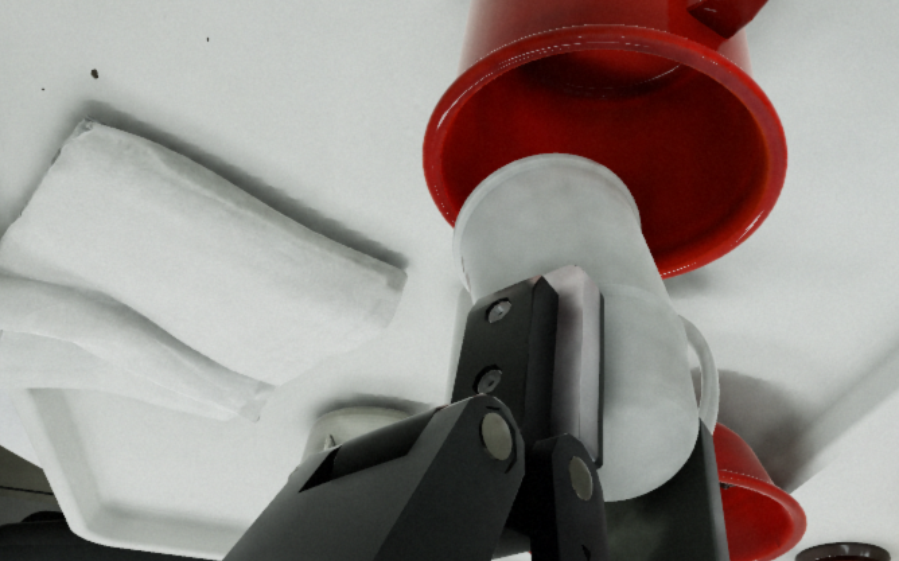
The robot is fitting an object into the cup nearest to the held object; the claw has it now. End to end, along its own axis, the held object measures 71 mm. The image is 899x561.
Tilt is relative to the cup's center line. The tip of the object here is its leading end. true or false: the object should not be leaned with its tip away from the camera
true
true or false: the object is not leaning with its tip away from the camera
false
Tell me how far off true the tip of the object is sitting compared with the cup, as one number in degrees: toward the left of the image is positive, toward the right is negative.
13°
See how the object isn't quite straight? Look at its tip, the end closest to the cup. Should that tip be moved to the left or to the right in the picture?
Right
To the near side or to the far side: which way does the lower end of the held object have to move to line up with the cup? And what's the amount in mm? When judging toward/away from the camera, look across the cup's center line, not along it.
near side, 0.3 mm
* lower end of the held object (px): (546, 238)
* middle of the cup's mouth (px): (601, 183)
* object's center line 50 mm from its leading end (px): (595, 372)
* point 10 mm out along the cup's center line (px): (600, 212)
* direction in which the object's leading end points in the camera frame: [-0.17, -0.50, 0.85]
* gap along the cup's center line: 18.6 mm
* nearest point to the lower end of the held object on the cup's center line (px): (600, 239)
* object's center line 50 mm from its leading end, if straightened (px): (535, 429)
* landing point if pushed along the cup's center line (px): (550, 182)
